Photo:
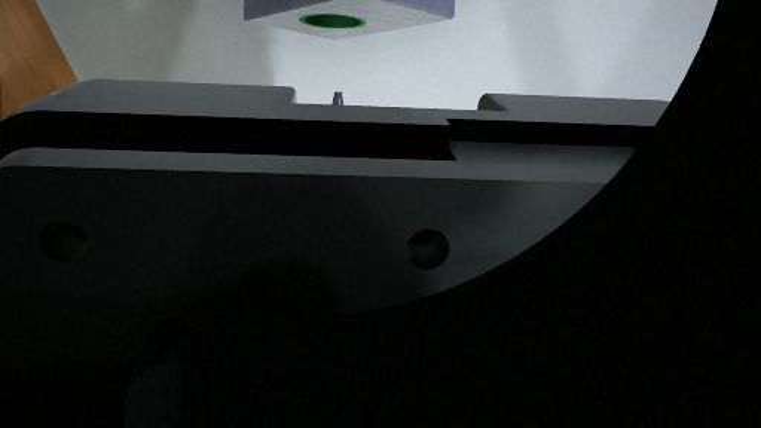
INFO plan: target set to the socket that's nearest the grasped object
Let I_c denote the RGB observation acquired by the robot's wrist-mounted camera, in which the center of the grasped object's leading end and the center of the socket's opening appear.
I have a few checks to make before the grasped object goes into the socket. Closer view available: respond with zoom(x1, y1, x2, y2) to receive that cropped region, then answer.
zoom(260, 0, 410, 150)
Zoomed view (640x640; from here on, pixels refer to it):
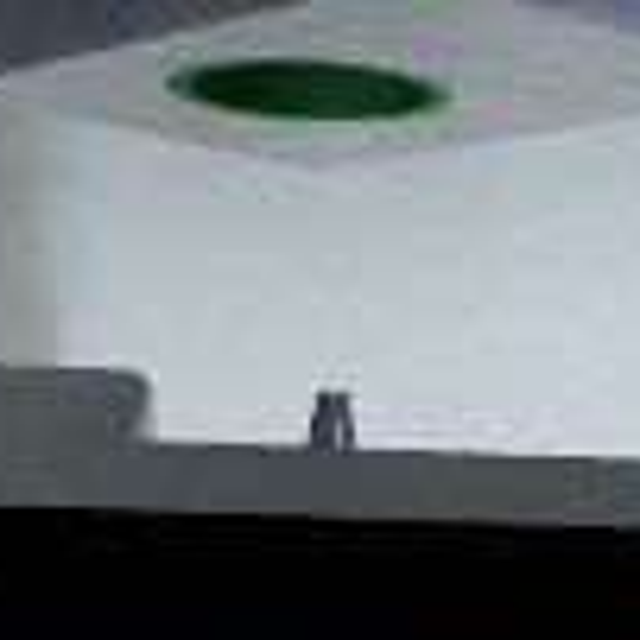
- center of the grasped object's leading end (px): (333, 392)
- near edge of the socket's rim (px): (309, 64)
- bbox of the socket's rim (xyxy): [187, 63, 429, 117]
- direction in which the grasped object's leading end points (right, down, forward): [0.03, -1.00, -0.07]
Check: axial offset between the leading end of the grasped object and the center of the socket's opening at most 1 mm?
no
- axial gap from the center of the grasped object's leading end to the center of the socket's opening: 13.6 mm
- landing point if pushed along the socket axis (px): (345, 84)
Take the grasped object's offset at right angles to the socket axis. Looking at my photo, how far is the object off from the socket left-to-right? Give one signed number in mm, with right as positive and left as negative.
+1.6 mm
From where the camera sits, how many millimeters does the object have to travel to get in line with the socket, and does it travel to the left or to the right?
1.6 mm, to the left
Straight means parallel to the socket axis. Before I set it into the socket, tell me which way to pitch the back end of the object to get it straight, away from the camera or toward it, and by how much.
Toward the camera by 4°
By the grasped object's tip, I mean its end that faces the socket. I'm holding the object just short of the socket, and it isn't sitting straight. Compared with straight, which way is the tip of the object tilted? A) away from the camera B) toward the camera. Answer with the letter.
B
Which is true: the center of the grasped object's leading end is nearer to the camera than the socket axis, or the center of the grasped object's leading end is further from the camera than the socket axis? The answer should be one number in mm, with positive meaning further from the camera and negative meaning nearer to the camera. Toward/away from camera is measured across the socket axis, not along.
-1.9
